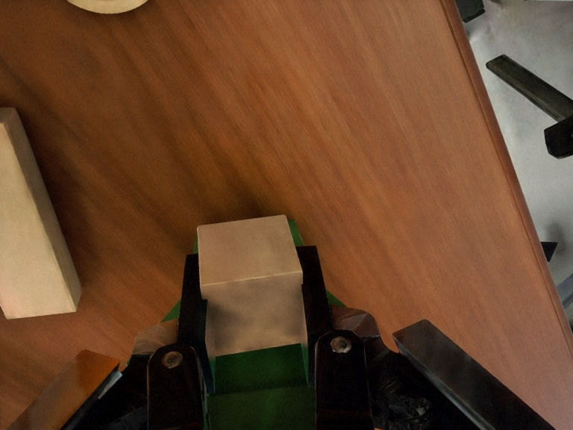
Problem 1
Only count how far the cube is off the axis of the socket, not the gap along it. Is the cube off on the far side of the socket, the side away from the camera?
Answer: Yes
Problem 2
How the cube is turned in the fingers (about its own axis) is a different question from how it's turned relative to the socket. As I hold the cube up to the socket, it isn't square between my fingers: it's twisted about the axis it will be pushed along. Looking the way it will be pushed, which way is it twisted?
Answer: Counterclockwise
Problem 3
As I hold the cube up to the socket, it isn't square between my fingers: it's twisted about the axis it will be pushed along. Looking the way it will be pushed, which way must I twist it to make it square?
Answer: Clockwise
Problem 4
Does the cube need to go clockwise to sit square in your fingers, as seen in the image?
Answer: Yes
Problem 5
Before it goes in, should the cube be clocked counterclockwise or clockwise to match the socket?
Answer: clockwise
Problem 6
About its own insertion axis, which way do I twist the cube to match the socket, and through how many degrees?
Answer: Clockwise, through 3.8 degrees.
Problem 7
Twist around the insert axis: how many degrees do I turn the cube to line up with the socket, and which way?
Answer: 3.8°, clockwise
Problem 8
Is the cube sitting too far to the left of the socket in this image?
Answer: No
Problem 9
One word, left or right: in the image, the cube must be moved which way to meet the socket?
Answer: left
